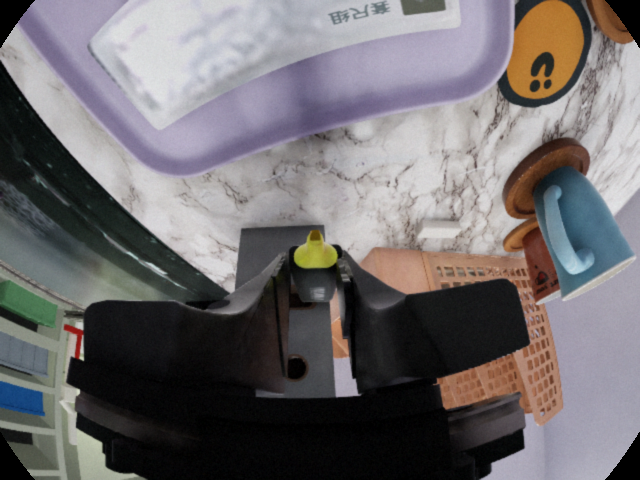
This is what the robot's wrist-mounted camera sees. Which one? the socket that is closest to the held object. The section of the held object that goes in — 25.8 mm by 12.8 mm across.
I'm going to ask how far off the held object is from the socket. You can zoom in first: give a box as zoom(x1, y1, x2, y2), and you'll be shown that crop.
zoom(230, 200, 380, 350)
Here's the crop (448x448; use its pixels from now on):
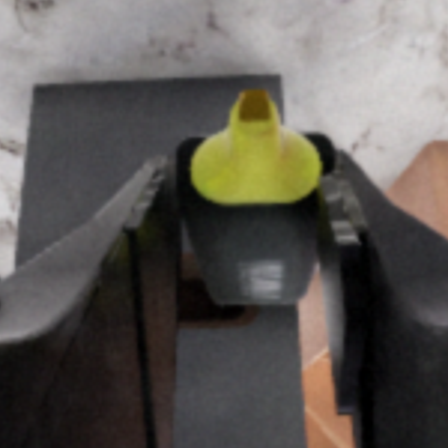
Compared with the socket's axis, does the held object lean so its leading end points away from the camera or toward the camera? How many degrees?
away, 3 degrees
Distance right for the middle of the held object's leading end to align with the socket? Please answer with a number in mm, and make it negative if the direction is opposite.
-19
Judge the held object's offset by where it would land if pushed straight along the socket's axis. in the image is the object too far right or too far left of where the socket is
too far right
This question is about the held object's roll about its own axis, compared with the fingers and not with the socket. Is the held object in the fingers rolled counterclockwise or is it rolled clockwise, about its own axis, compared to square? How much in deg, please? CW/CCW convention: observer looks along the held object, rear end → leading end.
0 degrees
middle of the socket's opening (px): (186, 290)
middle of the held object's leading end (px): (258, 282)
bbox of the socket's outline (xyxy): [128, 257, 246, 323]
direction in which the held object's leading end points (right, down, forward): [-0.01, 0.46, 0.89]
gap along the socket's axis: 0 mm
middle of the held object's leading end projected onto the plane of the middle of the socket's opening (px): (258, 283)
